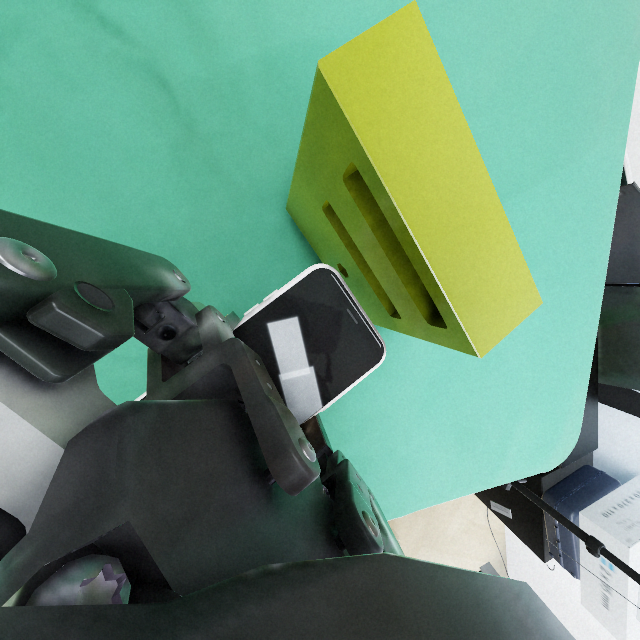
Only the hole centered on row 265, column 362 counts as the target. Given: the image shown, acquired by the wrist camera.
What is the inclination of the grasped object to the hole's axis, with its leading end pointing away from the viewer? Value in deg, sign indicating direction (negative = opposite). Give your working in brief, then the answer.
If it were straight, the grasped object would be seen about 74° from end-on
It's seen about 77° from end-on
Its back end leans 77 - 74 = 3° away from the viewer, so its leading end points toward the viewer
Final answer: -3

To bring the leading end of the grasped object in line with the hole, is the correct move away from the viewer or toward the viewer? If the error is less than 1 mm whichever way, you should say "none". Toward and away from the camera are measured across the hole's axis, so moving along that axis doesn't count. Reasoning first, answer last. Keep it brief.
Leading end at (360, 307), hole at (362, 265)
Gap along the axis ≈ 13.1 mm
Pushed straight in, it lands at (376, 294)
Its miss has a component of 6.8 px away from the viewer
Scale that way ≈ 0.66 px/mm
Offset = 6.8 / 0.66 = 10.3 mm
Final answer: toward

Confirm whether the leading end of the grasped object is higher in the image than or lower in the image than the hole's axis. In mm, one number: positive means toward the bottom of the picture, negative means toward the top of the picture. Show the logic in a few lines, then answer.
Leading end at (360, 307), hole at (362, 265)
Gap along the axis ≈ 13.1 mm
Pushed straight in, it lands at (376, 294)
Its miss has a component of 31.1 px toward the bottom of the picture
Scale that way ≈ 1.69 px/mm
Offset = 31.1 / 1.69 = 18.4 mm
Final answer: 18.4

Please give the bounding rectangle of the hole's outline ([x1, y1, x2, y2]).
[320, 198, 402, 319]

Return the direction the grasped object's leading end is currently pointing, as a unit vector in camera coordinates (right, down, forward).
[0.79, -0.60, 0.06]

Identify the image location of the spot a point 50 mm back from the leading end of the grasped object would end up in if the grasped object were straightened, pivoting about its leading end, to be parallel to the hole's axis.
(295, 359)

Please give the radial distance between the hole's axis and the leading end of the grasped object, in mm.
21.1 mm
